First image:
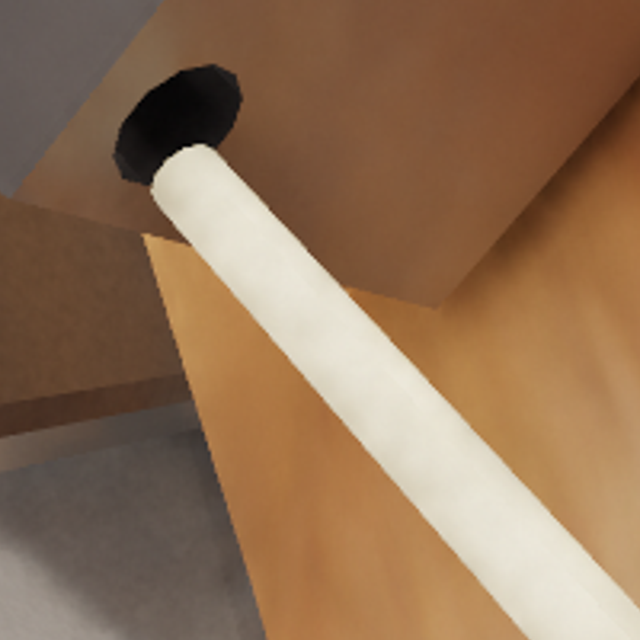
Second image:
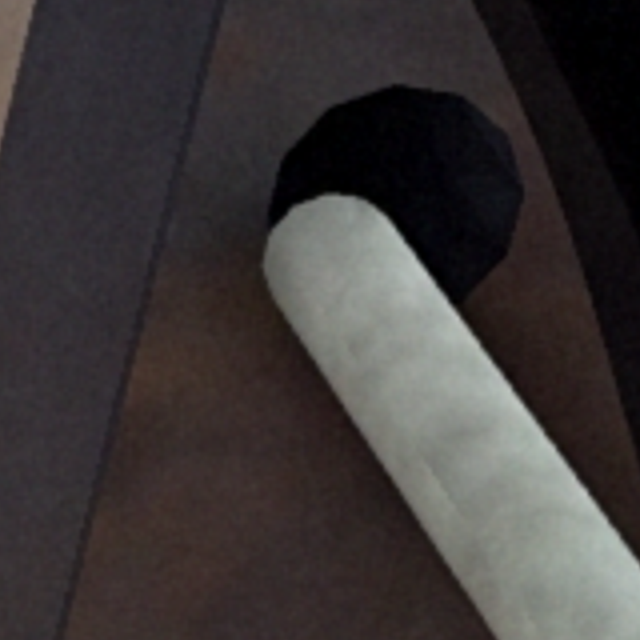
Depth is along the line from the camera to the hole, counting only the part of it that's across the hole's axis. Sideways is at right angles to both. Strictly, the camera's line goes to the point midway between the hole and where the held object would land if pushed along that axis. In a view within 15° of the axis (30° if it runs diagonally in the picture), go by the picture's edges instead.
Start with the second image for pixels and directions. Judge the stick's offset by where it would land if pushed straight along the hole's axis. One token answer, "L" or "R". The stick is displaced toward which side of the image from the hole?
L

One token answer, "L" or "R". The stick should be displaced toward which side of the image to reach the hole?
R

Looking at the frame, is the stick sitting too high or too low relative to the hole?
Too low

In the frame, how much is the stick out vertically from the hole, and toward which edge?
0.8 mm, toward the bottom edge

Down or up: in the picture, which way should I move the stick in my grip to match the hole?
up
